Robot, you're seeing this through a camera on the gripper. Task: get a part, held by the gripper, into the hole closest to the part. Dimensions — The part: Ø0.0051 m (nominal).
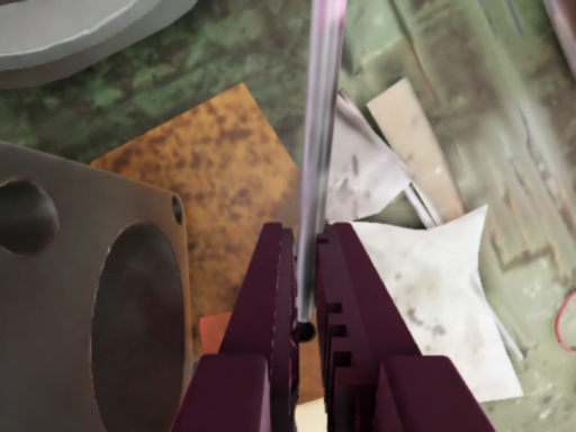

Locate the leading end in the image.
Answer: (303, 315)
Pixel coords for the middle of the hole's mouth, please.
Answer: (301, 330)
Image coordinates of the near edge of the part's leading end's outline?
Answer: (303, 323)
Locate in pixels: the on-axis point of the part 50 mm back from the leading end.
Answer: (323, 75)
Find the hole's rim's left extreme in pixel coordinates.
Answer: (288, 329)
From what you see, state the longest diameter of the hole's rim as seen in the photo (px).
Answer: 26 px
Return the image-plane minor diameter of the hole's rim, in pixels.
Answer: 20 px
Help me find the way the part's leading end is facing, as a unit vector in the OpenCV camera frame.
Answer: [-0.04, 0.90, 0.43]
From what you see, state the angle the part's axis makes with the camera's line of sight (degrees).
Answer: 47 degrees
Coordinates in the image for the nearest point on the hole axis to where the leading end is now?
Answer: (302, 316)
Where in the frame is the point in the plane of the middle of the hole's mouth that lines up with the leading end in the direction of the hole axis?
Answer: (302, 328)
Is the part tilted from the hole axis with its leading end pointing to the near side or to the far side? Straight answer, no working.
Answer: Near side
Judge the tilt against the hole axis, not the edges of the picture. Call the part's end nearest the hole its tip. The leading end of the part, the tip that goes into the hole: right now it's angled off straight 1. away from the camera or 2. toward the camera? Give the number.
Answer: 2
